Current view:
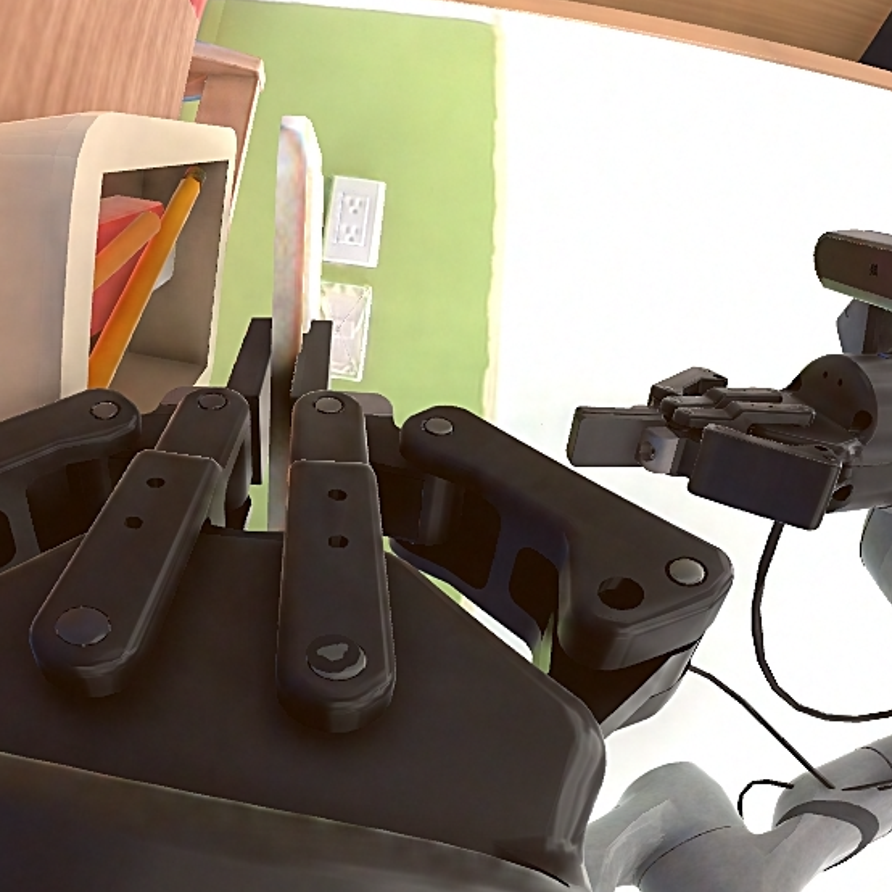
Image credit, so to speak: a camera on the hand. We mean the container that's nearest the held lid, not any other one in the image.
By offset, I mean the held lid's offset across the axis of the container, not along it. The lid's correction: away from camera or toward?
Toward the camera.
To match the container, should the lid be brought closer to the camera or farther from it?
Closer
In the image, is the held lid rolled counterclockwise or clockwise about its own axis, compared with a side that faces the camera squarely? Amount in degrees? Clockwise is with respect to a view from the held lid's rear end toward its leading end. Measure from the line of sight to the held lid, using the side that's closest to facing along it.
10.8° counterclockwise
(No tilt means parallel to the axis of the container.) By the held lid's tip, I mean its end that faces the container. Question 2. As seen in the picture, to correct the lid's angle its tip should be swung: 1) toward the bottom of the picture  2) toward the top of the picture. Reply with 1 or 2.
2
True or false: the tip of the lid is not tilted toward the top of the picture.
True
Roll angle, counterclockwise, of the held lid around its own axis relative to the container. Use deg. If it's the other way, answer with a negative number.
-3.8
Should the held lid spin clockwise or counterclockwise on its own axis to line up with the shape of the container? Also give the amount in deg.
3.8° counterclockwise
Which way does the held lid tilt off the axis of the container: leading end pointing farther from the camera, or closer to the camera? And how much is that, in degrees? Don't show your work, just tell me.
0.7° closer
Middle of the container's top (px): [172, 303]
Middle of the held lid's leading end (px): [293, 319]
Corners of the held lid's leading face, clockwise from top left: [278, 106], [308, 152], [300, 407], [265, 629]
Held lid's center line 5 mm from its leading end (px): [308, 319]
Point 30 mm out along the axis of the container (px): [267, 318]
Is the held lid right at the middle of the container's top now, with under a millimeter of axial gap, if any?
No
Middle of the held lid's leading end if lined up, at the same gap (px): [289, 321]
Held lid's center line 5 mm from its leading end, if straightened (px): [308, 321]
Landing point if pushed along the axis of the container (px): [185, 302]
